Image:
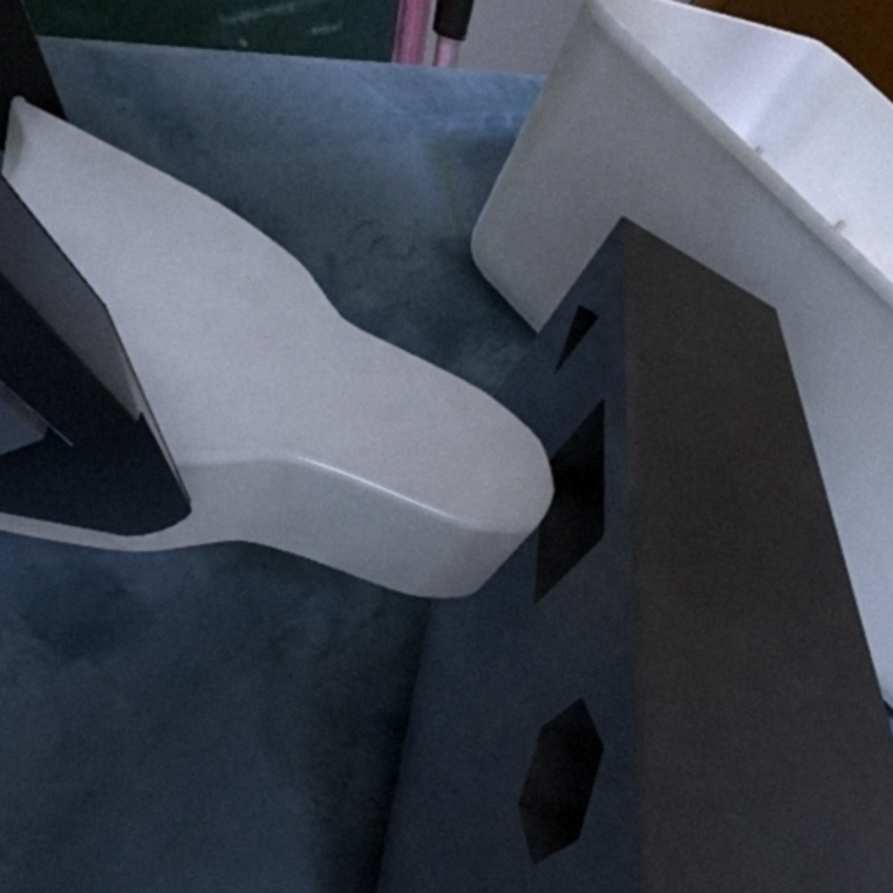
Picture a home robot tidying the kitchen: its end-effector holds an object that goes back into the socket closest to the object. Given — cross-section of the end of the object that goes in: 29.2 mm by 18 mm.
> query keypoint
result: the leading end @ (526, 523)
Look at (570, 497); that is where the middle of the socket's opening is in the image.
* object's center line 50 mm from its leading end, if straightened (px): (204, 384)
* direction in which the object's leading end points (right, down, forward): [0.85, 0.41, 0.34]
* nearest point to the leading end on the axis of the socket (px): (539, 483)
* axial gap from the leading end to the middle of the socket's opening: 6 mm
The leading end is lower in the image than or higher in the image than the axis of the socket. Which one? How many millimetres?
lower, 7 mm
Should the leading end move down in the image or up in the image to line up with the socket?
up
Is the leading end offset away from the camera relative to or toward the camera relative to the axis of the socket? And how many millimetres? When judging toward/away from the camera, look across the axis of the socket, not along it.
toward, 2 mm
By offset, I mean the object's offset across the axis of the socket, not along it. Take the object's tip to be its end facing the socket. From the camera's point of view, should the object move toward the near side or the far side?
Toward the far side.
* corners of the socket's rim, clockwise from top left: (604, 396), (604, 536), (533, 606), (544, 467)
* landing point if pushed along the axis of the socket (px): (557, 536)
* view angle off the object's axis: 70°
